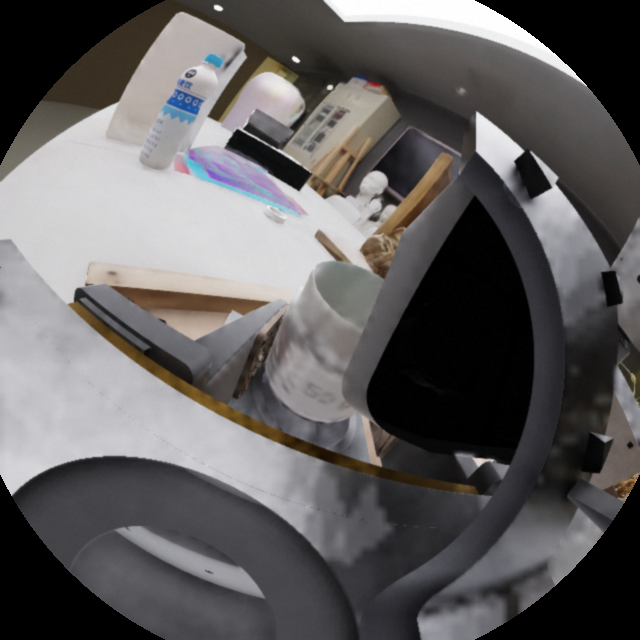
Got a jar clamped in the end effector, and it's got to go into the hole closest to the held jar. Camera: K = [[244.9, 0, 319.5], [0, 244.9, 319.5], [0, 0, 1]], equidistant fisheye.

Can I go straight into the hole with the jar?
Not yet. Swing the jar's rear end 9° down in the image and 12° away from the camera, pivoting on its leading end. Move the jar 0.0059 m down in the image and 0.0019 m toward the camera. Then guide it straight in.

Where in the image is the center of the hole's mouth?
[309, 398]

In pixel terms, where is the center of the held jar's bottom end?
[316, 377]

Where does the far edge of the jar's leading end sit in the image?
[342, 354]

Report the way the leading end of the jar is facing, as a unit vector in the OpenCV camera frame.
[-0.39, 0.70, 0.59]

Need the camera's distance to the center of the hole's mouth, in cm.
12.3 cm

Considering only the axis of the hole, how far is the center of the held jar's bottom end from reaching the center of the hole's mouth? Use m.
0.0101 m

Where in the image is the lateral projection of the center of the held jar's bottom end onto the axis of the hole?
[322, 388]

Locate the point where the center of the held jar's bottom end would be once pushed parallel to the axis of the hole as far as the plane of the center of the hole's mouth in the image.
[304, 387]

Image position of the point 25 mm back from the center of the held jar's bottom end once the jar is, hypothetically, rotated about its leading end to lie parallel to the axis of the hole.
[351, 345]
